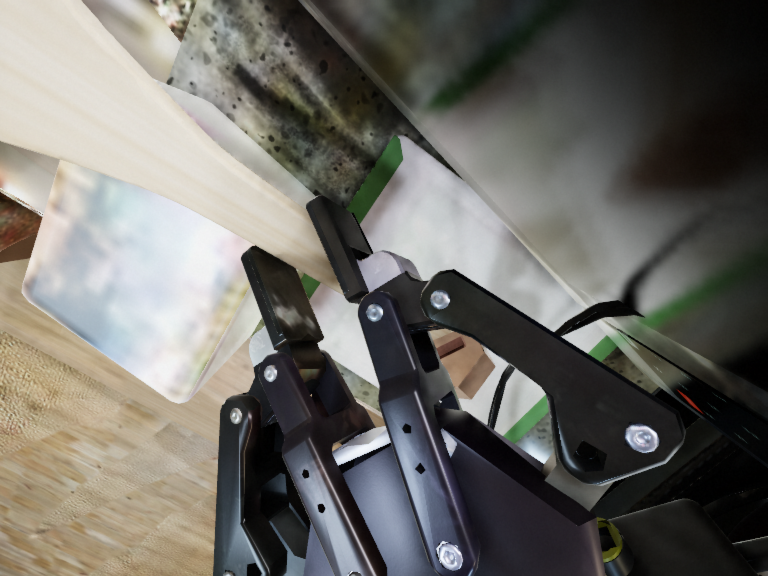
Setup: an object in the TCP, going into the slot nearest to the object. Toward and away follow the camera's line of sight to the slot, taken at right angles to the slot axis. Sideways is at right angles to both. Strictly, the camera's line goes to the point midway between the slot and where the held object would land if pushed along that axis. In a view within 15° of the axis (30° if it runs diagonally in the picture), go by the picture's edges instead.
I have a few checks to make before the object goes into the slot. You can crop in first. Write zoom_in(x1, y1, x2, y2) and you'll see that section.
zoom_in(400, 280, 510, 390)
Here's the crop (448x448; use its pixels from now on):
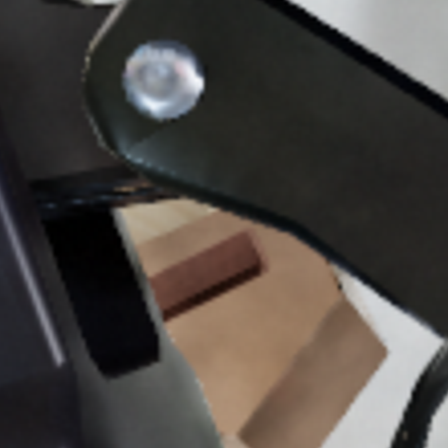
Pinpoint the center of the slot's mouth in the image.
[179, 288]
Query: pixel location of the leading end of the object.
[182, 209]
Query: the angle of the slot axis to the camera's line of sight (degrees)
34°
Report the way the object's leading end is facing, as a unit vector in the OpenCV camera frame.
[0.51, 0.34, 0.79]
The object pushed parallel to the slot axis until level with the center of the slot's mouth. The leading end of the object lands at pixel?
[217, 249]
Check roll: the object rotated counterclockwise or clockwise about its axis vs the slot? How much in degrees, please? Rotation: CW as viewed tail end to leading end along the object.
Clockwise, 5°
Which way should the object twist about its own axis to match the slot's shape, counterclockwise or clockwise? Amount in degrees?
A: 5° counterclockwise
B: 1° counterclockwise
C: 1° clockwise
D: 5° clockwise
A
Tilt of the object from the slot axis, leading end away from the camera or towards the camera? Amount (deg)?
Away, 12°
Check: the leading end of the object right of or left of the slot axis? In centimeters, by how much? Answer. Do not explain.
Right, 0.97 cm
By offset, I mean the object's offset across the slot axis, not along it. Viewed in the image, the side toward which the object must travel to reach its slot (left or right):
Left
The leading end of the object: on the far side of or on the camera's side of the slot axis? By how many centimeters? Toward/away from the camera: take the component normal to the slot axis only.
Far side, 0.07 cm
